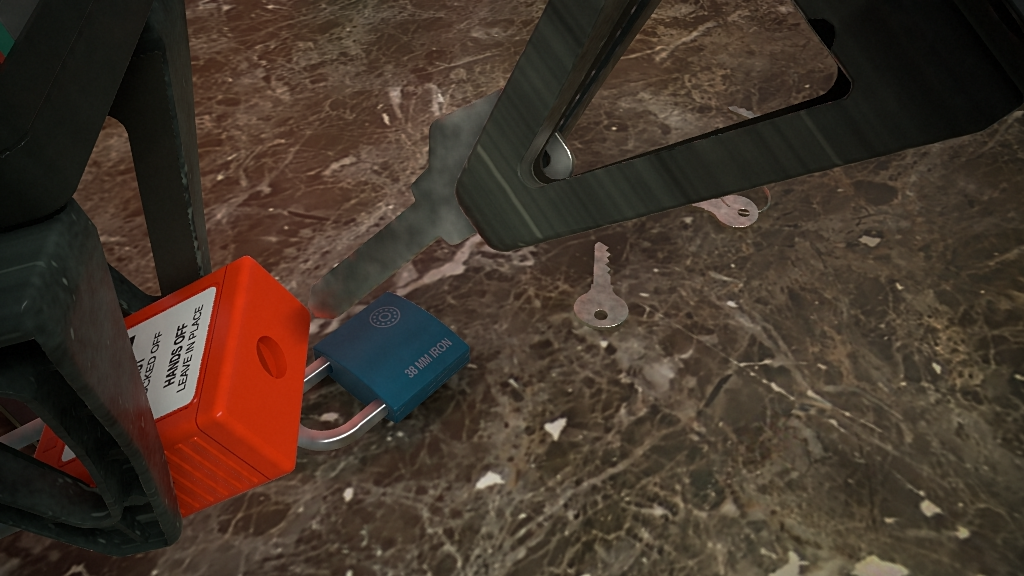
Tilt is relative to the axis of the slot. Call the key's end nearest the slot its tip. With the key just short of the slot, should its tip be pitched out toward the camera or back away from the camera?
Out toward the camera
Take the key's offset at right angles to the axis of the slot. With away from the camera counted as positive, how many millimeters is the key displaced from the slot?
3.6 mm
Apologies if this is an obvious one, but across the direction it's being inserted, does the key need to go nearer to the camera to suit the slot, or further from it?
nearer
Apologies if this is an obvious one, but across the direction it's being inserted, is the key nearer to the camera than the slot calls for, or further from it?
further
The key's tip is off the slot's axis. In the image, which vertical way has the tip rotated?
Down
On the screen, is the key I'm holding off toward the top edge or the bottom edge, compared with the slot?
top
